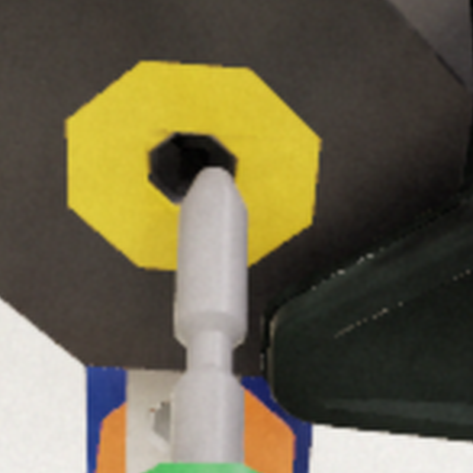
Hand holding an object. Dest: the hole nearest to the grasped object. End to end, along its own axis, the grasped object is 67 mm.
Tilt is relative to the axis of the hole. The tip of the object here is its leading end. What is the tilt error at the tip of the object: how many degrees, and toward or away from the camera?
13° toward the camera
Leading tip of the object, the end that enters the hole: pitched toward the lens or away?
Toward the lens
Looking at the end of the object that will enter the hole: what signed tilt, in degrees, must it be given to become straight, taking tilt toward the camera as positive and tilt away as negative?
-13°
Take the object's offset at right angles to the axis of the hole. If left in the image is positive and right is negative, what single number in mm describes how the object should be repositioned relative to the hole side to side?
+1.9 mm
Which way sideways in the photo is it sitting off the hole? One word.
right
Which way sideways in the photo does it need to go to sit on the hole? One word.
left
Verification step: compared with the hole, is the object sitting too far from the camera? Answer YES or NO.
NO
